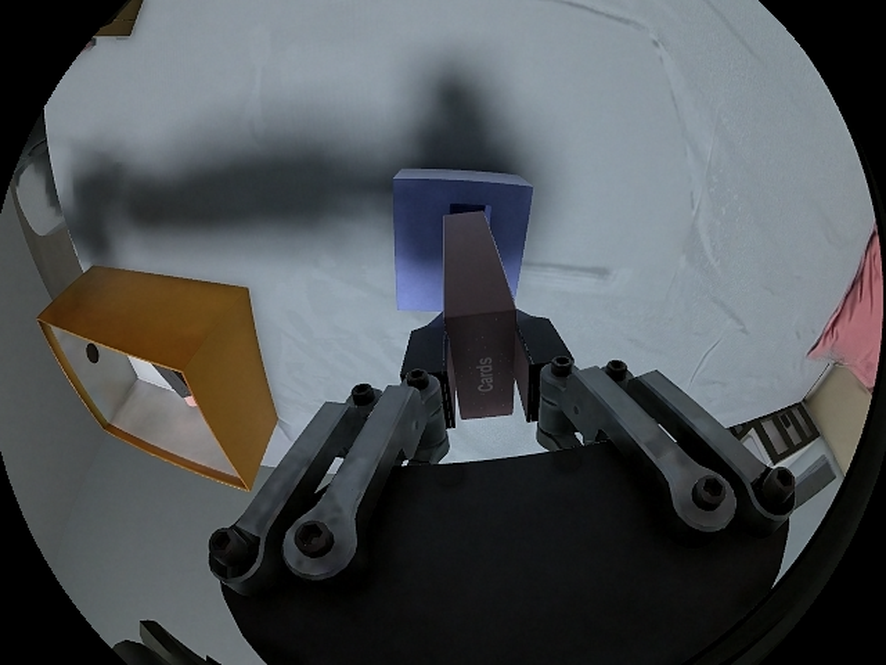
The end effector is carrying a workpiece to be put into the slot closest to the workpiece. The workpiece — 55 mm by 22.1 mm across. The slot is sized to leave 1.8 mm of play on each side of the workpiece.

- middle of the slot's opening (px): (467, 247)
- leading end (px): (468, 257)
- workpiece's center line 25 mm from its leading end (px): (471, 279)
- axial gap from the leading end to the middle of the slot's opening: 25.8 mm
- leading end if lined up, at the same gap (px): (470, 264)
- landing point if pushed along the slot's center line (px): (465, 241)

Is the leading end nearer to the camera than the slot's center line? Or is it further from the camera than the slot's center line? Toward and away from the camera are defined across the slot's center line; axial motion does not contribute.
nearer

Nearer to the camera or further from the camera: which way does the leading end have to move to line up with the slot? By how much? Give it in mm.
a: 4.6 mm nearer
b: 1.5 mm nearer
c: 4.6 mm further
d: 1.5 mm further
c

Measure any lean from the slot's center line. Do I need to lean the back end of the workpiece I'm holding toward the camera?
Yes.

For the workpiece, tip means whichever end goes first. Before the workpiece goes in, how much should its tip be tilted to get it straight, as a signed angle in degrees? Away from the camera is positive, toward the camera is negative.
+3°

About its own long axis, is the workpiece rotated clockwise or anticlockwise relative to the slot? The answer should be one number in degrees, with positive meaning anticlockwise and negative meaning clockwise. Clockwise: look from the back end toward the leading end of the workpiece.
10
